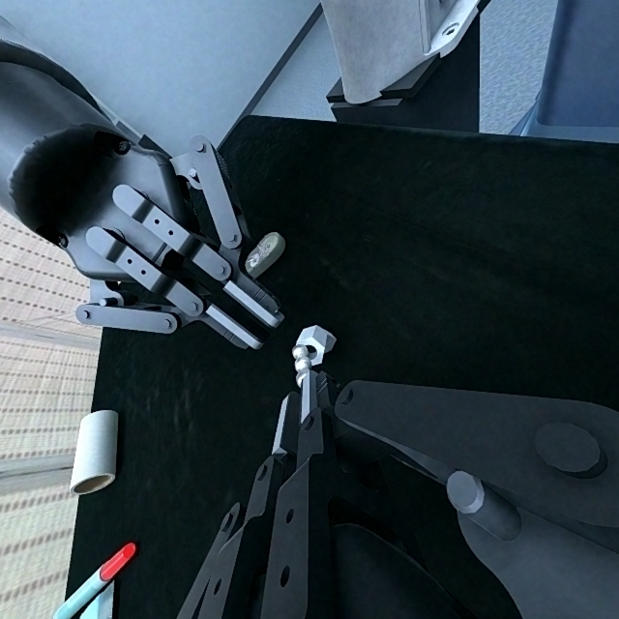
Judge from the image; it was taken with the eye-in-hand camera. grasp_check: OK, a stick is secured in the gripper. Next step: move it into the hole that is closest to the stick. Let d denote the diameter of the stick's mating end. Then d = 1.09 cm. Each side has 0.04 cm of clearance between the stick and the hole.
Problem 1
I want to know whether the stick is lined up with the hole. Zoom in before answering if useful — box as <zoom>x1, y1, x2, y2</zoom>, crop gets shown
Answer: <zoom>260, 320, 360, 420</zoom>
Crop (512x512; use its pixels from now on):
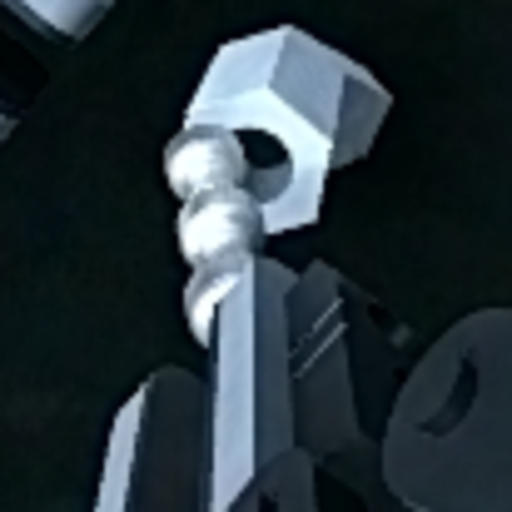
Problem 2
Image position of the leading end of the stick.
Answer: (203, 156)
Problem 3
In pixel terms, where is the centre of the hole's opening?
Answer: (252, 166)
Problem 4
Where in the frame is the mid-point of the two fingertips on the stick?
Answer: (267, 424)
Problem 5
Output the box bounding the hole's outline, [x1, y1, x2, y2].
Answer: [210, 127, 293, 205]
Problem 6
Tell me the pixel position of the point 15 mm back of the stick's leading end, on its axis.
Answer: (218, 216)
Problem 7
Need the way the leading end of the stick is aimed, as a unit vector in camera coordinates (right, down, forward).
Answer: [-0.17, -0.35, 0.92]
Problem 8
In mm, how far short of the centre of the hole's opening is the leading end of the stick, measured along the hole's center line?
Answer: 2.0 mm
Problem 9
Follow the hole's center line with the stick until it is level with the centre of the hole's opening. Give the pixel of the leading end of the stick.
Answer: (205, 151)
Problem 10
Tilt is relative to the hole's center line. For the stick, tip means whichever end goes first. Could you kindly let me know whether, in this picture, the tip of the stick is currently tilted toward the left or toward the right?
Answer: The tip is tilted toward the left.
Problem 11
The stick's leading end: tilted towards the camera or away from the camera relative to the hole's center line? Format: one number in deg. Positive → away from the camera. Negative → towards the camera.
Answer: -3.0
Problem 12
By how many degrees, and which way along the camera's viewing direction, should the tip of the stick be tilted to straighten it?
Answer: 3.0° away from the camera
